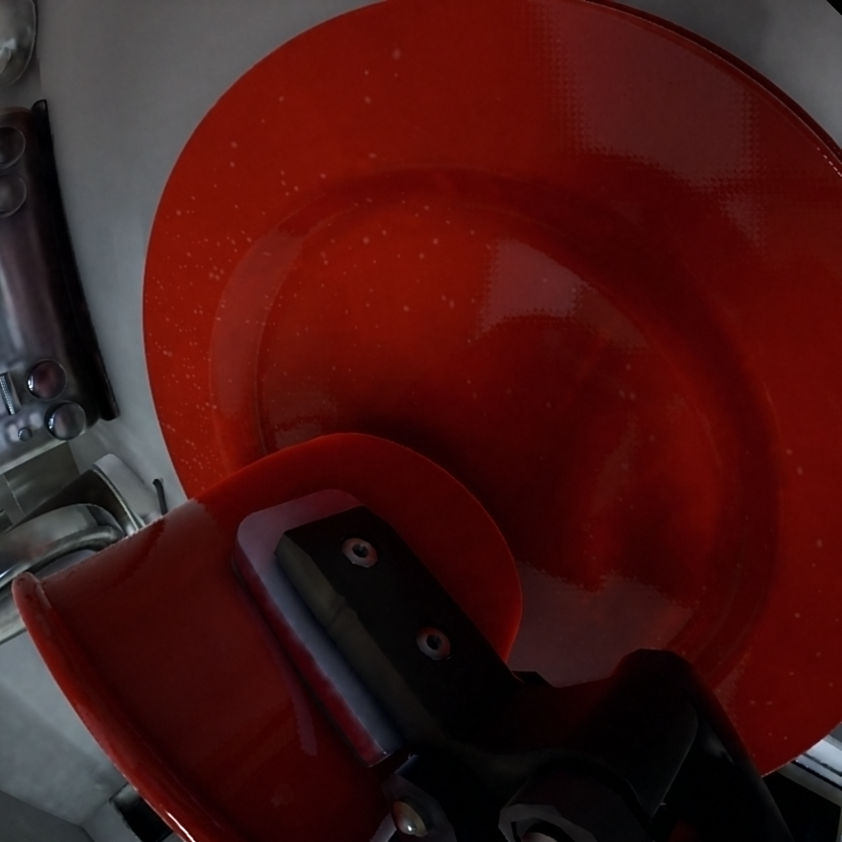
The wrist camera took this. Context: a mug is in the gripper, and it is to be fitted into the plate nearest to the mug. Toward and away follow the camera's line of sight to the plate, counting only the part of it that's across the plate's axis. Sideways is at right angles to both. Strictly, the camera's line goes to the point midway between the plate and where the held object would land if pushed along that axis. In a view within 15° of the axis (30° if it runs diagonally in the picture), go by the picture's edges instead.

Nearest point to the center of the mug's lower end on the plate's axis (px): [389, 561]
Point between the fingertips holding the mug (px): [229, 592]
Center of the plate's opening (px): [402, 549]
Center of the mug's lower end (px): [388, 562]
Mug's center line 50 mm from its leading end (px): [256, 684]
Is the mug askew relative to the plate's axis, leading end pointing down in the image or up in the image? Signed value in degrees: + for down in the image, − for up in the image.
1
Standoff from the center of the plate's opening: 6 mm
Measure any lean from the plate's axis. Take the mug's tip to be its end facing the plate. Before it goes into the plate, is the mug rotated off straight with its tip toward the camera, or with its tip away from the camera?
It's rotated with its tip away from the camera.
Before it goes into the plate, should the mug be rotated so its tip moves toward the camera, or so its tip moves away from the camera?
It should be rotated so its tip moves toward the camera.
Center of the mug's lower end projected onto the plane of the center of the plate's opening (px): [401, 550]
